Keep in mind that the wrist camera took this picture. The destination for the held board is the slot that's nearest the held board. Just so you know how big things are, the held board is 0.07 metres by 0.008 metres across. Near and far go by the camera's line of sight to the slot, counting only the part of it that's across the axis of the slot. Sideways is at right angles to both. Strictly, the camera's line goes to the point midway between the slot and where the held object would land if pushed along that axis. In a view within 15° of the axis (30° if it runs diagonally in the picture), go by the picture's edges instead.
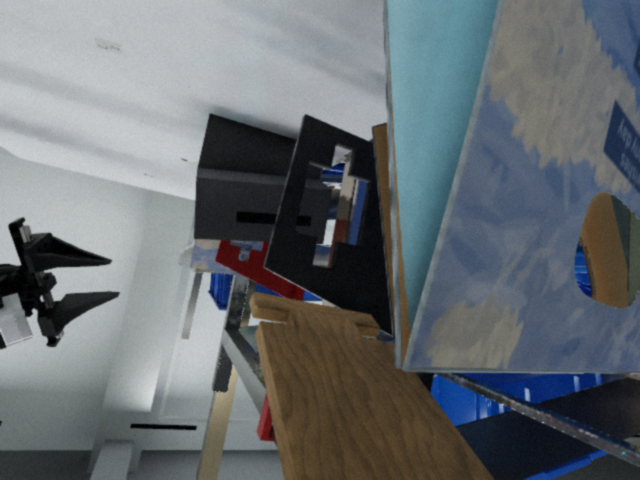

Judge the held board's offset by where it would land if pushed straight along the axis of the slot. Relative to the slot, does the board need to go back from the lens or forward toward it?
Back from the lens, 9 mm.
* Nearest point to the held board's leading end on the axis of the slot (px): (326, 317)
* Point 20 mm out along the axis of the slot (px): (278, 226)
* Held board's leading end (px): (313, 308)
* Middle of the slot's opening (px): (274, 219)
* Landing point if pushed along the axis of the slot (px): (267, 212)
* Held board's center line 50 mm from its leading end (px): (346, 374)

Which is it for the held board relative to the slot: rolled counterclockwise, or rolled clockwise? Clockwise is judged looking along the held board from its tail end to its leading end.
Clockwise
